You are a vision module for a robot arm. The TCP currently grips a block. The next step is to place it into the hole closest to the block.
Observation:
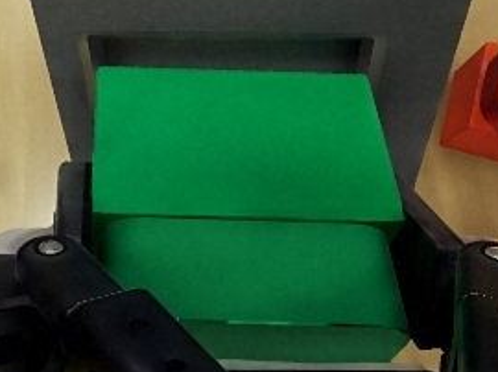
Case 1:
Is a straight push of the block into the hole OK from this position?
Not yet. Swing the block's tail end 6 degrees left and 5 degrees toward the camera, pivoting on its leading end. Turn it 8 degrees counterclockwise, as seen from its tail end. Then slide it straight in.
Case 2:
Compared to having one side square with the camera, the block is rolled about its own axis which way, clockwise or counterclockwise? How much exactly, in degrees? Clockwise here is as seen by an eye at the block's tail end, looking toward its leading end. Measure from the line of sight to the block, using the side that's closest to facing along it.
Clockwise, 11 degrees
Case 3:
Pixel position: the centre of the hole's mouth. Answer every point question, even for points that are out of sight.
(225, 87)
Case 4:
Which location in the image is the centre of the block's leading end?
(223, 109)
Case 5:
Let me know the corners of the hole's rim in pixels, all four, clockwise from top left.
(86, 35), (375, 37), (355, 137), (104, 128)
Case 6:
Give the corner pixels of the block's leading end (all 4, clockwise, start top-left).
(97, 65), (368, 73), (333, 148), (96, 141)
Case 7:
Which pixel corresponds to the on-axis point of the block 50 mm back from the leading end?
(242, 308)
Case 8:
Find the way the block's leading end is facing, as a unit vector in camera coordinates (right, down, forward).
[0.02, -0.76, 0.64]
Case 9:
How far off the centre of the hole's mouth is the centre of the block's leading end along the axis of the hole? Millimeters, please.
7.1 mm
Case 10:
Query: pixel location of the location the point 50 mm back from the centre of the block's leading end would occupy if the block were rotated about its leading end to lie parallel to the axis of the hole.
(215, 298)
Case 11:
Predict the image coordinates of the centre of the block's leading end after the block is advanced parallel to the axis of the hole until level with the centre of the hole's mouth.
(224, 88)
